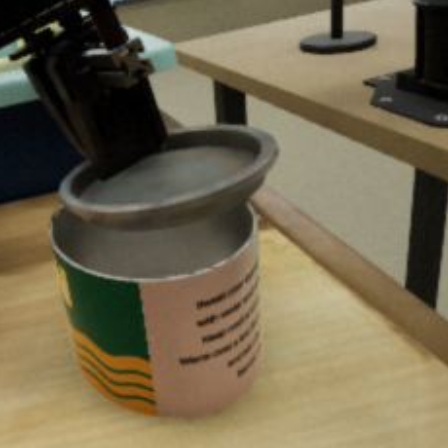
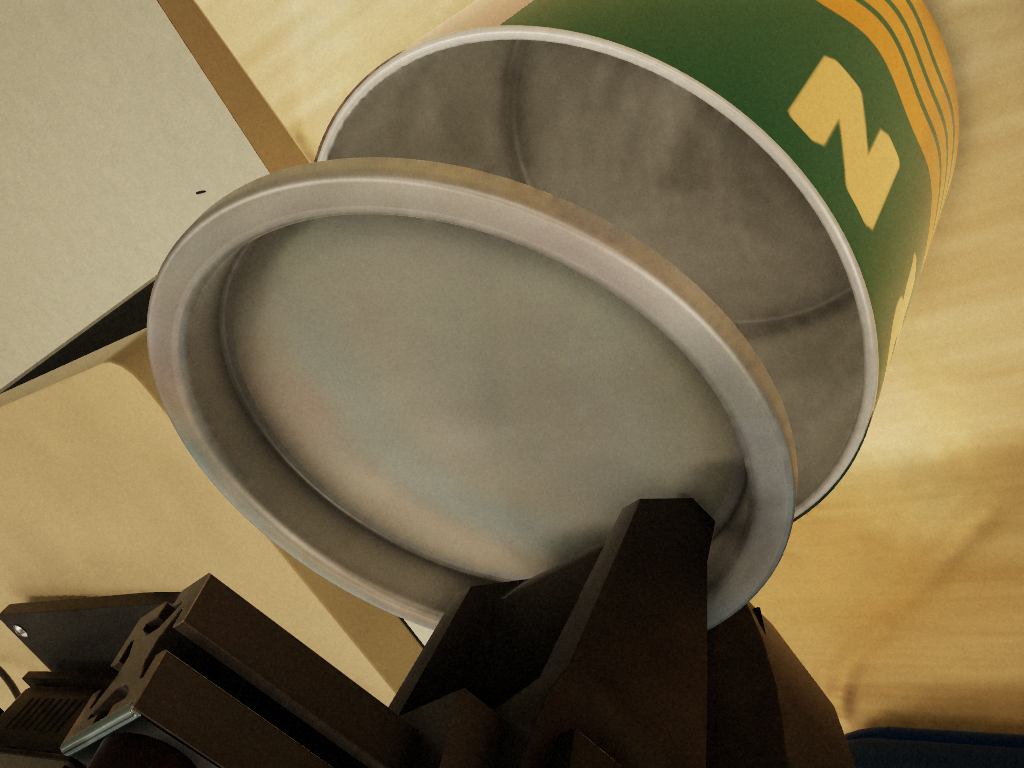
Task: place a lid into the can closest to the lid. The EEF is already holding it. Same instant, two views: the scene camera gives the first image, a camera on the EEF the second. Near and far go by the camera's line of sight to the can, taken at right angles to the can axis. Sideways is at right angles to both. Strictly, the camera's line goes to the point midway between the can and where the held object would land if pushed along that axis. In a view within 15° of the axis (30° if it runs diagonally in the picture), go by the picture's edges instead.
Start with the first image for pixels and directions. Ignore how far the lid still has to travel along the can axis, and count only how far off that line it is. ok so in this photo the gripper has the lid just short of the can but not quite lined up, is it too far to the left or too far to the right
too far to the right
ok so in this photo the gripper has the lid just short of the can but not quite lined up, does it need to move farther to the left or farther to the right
farther to the left
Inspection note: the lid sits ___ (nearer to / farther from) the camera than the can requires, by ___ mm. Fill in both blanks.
Farther from, 4.1 mm
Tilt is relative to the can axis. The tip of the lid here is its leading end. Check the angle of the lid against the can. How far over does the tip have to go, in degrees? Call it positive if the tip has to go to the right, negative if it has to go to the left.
-8°
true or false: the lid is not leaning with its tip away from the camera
true
